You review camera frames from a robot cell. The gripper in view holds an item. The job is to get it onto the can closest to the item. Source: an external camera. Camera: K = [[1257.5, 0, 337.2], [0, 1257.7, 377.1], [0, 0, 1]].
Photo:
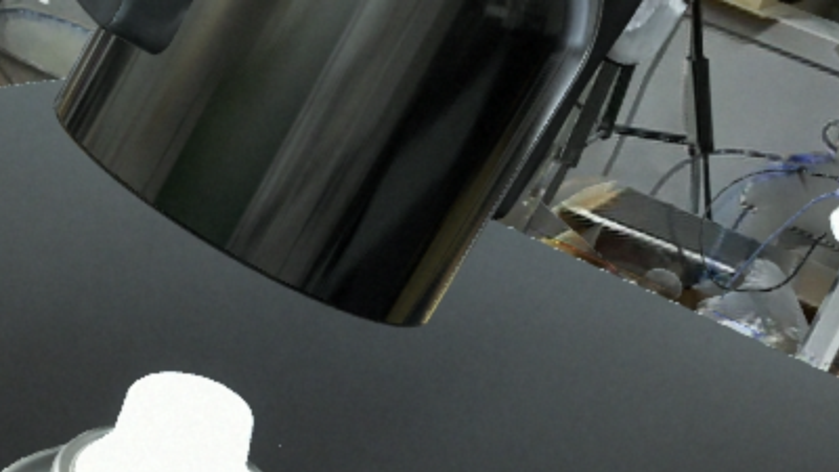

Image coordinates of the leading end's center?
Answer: (248, 207)
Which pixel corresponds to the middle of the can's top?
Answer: (192, 402)
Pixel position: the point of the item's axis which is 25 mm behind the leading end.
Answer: (350, 29)
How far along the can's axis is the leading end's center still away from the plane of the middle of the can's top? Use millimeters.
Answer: 29 mm
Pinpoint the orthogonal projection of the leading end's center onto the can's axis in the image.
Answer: (246, 207)
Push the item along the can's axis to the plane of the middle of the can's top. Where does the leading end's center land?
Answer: (194, 402)
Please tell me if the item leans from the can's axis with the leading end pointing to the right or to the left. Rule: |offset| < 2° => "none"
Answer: Left
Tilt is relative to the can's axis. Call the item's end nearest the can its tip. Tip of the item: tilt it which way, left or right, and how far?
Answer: 14° to the right
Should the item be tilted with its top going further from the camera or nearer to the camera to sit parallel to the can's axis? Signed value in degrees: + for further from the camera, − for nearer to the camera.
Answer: -8
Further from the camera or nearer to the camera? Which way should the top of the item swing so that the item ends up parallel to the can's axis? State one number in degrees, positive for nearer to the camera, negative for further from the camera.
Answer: 8
